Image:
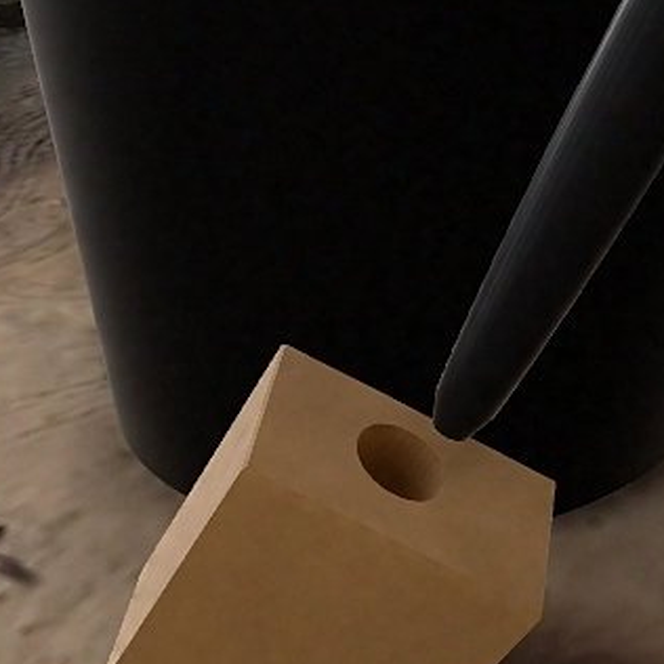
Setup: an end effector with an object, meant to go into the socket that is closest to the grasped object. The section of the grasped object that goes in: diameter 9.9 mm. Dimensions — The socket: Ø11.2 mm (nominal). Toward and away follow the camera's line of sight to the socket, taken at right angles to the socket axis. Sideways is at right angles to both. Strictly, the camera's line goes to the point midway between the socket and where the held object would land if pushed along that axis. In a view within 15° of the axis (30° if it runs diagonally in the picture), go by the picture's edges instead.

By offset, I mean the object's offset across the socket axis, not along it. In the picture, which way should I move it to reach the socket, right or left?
left
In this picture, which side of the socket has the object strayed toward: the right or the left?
It has strayed toward the right.
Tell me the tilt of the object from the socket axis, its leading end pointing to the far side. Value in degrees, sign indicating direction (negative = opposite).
-9
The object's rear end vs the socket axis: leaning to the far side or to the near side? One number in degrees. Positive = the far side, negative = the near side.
9
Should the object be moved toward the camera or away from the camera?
away from the camera
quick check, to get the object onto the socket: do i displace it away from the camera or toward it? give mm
away from the camera, 2 mm
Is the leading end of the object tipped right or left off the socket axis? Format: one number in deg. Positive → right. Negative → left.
8
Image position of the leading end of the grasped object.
[450, 429]
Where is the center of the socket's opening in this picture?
[401, 461]
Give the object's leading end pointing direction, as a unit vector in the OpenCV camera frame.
[-0.36, 0.73, 0.58]
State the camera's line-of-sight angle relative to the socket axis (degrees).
52°
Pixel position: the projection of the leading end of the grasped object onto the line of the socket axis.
[440, 410]
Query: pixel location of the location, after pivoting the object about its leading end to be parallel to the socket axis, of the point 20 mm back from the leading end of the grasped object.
[553, 296]
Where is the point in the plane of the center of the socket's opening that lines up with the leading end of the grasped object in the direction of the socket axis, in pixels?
[410, 480]
